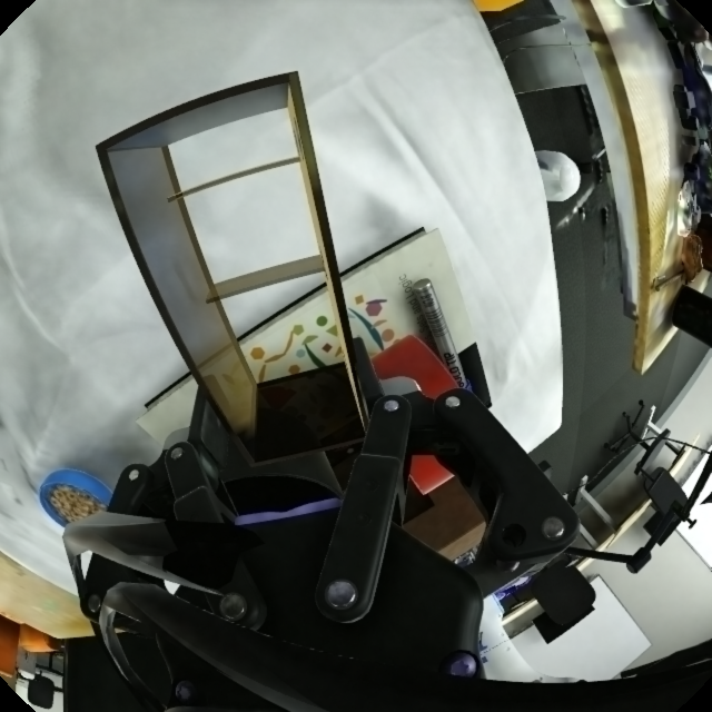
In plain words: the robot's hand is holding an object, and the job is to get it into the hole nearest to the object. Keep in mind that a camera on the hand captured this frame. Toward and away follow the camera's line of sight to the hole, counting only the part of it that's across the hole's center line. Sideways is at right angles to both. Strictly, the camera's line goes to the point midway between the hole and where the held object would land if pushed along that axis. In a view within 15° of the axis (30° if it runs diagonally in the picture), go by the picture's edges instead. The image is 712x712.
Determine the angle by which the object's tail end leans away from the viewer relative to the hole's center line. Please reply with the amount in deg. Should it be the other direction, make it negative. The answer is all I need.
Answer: -9
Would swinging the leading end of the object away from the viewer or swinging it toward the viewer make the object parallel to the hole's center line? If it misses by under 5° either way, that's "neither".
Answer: Toward
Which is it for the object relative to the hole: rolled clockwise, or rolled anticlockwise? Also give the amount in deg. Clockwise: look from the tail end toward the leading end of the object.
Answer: Clockwise, 10°
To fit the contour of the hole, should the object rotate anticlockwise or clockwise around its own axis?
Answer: Anticlockwise
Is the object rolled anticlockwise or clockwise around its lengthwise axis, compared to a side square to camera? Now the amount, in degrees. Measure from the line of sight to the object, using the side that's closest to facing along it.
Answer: Clockwise, 10°
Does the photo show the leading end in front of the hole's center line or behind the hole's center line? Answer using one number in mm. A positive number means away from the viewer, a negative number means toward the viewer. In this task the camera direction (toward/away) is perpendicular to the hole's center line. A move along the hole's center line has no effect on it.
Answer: -13
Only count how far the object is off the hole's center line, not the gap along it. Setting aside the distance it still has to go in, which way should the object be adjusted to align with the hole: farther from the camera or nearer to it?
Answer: Farther
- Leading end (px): [305, 410]
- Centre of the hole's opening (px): [385, 498]
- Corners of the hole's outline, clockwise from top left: [343, 490], [402, 454], [435, 505], [366, 545]
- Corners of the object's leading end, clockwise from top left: [254, 388], [350, 363], [373, 438], [251, 467]
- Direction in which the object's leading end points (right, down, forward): [0.16, 0.78, 0.61]
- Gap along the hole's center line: 132 mm
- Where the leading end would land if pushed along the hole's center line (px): [391, 509]
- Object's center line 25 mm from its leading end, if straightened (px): [279, 378]
